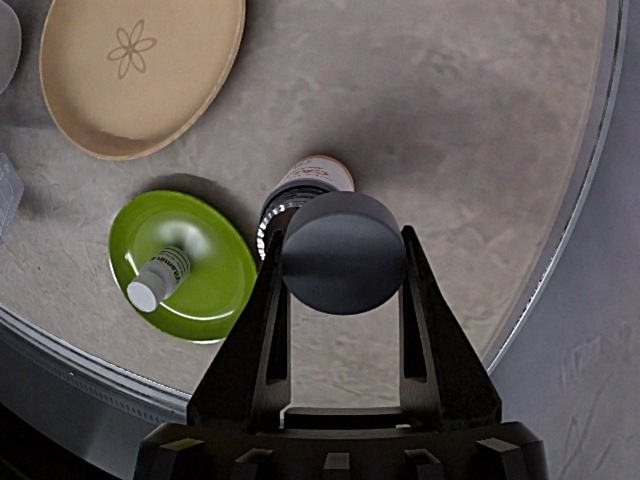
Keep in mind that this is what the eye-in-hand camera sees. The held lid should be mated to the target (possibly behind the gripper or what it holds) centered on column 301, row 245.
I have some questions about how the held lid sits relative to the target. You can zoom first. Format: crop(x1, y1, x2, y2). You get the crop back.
crop(220, 140, 530, 450)
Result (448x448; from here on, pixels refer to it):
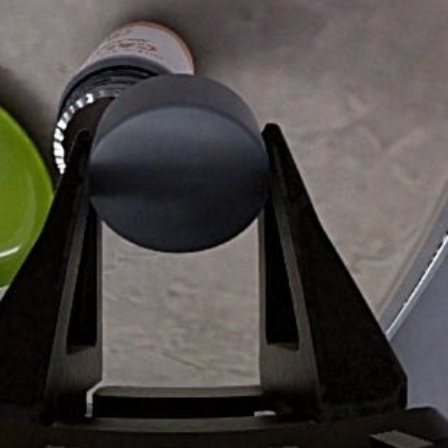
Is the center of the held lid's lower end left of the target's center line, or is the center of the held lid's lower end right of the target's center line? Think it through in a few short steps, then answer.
Leading end at (178, 151), target at (118, 152)
Gap along the axis ≈ 5.4 mm
Pushed straight on, it lands at (178, 144)
Its miss has a component of 58.4 px right
Scale that way ≈ 3.28 px/mm
Offset = 58.4 / 3.28 = 17.8 mm
Final answer: right
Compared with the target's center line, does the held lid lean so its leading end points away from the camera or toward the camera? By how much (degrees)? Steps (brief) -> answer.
Leading end at (178, 151)
10 mm back along its center line: (178, 170)
If it were straight, that would be at (178, 166)
The difference has a component of 4.3 px away from the camera
At about 3.3 px/mm, that's 4.3 / 3.3 = 1.3 mm
Its tail end leans asin(1.3 / 10) = 7° that way, so its leading end points toward the camera
Final answer: toward, 7 deg
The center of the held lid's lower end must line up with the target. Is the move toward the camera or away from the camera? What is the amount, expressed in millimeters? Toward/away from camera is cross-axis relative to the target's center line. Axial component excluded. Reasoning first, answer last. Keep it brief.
Leading end at (178, 151), target at (118, 152)
Gap along the axis ≈ 5.4 mm
Pushed straight on, it lands at (178, 144)
Its miss has a component of 18.6 px toward the camera
Scale that way ≈ 3.0 px/mm
Offset = 18.6 / 3.0 = 6.2 mm
Final answer: away, 6.2 mm
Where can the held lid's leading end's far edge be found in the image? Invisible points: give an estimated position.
(164, 215)
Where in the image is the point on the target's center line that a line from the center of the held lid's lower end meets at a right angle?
(115, 159)
